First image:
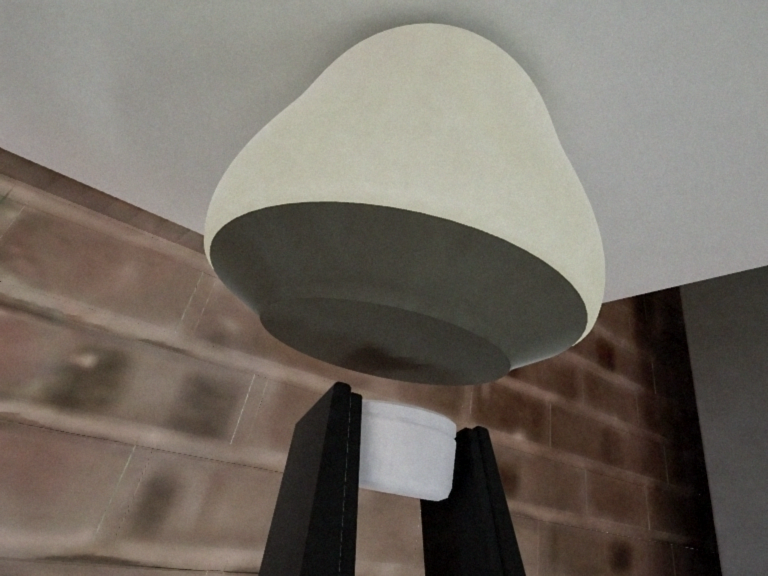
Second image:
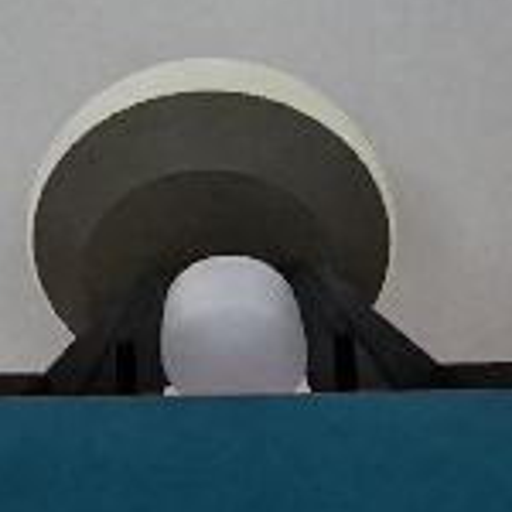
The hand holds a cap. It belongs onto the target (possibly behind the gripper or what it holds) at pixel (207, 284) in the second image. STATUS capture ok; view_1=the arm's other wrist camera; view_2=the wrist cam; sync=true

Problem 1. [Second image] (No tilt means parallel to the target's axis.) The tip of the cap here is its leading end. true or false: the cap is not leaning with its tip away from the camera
false

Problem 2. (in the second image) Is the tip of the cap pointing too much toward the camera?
No

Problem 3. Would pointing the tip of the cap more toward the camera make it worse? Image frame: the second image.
No

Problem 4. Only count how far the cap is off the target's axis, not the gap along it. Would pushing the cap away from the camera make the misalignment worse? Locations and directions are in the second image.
No

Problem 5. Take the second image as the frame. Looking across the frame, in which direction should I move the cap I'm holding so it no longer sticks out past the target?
To the left.

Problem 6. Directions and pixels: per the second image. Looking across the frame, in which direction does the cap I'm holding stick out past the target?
To the right.
